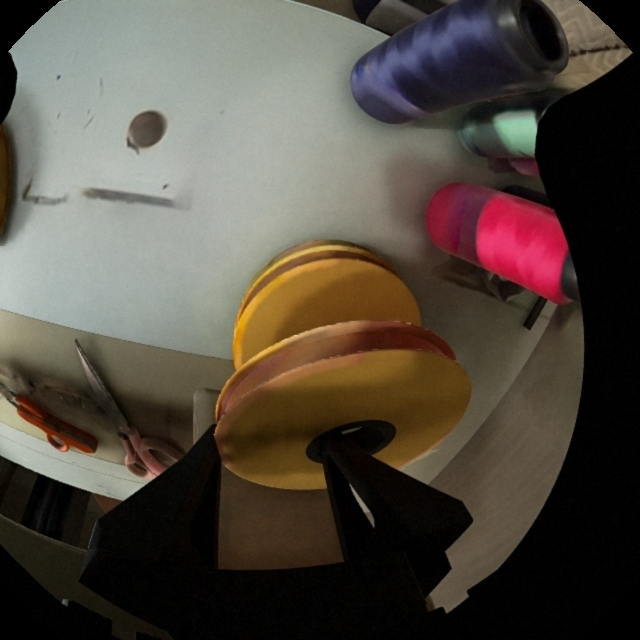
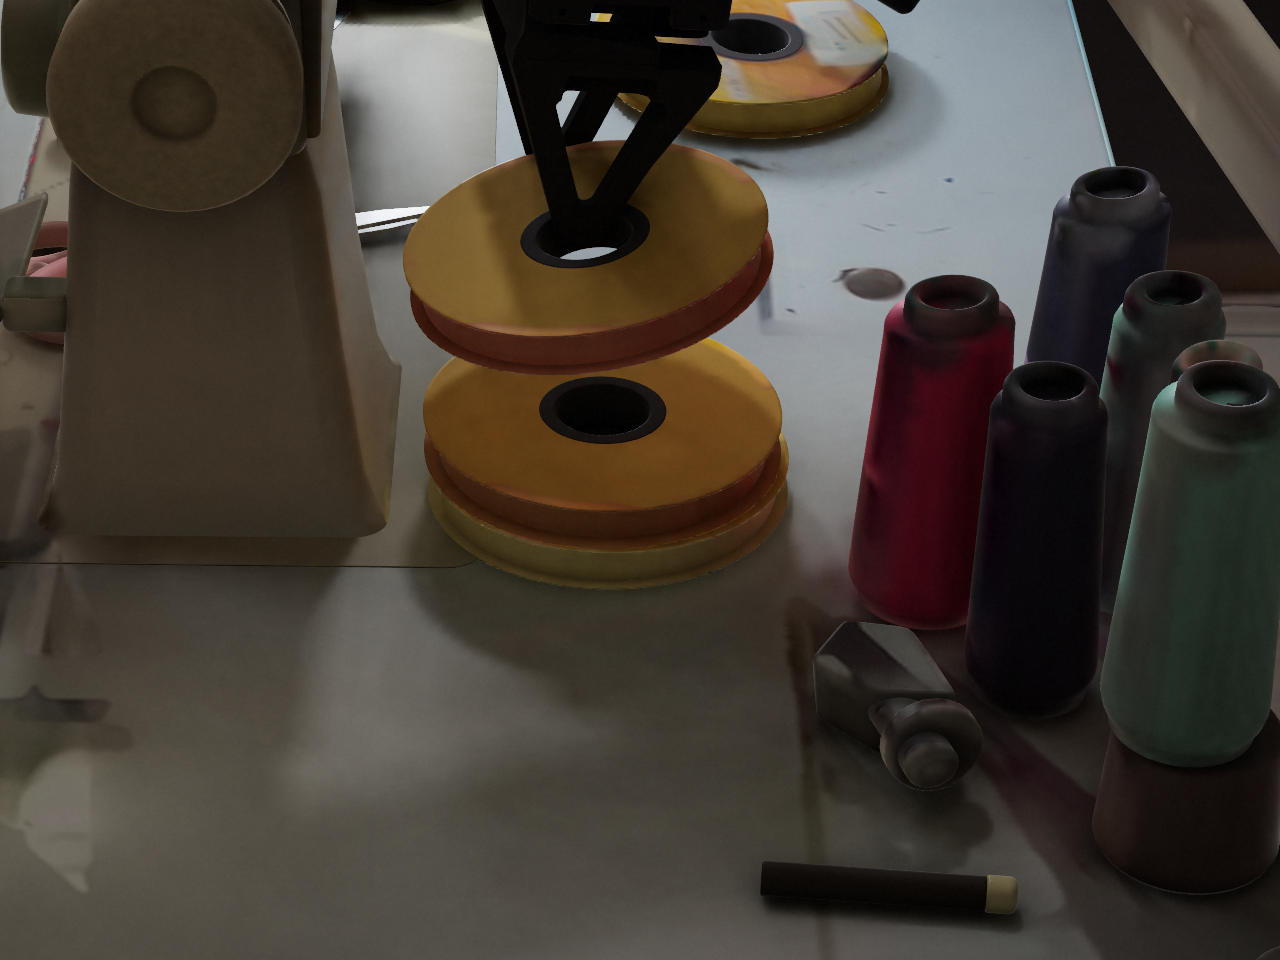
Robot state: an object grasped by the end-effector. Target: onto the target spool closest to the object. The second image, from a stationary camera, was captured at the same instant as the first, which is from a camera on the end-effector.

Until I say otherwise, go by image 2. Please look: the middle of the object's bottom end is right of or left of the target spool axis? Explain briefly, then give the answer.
Leading end at (591, 273), target spool at (602, 409)
Gap along the axis ≈ 49.2 mm
Pushed straight on, it lands at (588, 401)
Its miss has a component of 14.0 px left
Scale that way ≈ 2.99 px/mm
Offset = 14.0 / 2.99 = 4.7 mm
So: Left
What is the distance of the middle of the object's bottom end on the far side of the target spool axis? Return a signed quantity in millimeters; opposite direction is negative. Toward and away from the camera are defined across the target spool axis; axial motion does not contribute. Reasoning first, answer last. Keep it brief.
Image 2: leading end at (591, 273), target spool at (602, 409)
Image 1: leading end at (344, 418), target spool at (333, 353)
Let g be the gap along the axis, d the offset away from image 2's camera, and s the offset to the right in image 2
s ≈ -4.7 mm
In image 2 it looks 44.4 mm out along the axis: 0.85 g + 0.53 d = 44.4
In image 1 it looks 31.4 mm out along the axis: 0.63 g - 0.48 d - 0.61 s = 31.4
Solving: g = 49.1 mm, d = 5.0 mm
So: 5.0
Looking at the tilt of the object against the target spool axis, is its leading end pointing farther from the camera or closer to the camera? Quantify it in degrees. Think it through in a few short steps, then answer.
Leading end at (591, 273)
10 mm back along its center line: (587, 247)
If it were straight, that would be at (592, 246)
The difference has a component of 0.4 px closer to the camera
At about 1.5 px/mm, that's 0.4 / 1.5 = 0.3 mm
Its back end leans asin(0.3 / 10) = 2° that way, so its leading end points farther from the camera
So: Farther, 2 deg
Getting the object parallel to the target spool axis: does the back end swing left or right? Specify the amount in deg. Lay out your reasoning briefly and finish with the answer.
Leading end at (591, 273)
10 mm back along its center line: (587, 247)
If it were straight, that would be at (592, 246)
The difference has a component of 4.5 px left
At about 3.06 px/mm, that's 4.5 / 3.06 = 1.5 mm
Its back end leans asin(1.5 / 10) = 9° that way, so its leading end points right
So: Right, 9 deg
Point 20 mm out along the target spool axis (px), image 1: (342, 374)
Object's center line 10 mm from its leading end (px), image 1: (349, 435)
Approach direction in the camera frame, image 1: [-0.20, -0.48, 0.85]
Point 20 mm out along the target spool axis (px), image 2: (603, 357)
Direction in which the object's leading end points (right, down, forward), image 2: [0.12, 0.82, 0.56]
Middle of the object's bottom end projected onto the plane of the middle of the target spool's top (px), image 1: (323, 358)
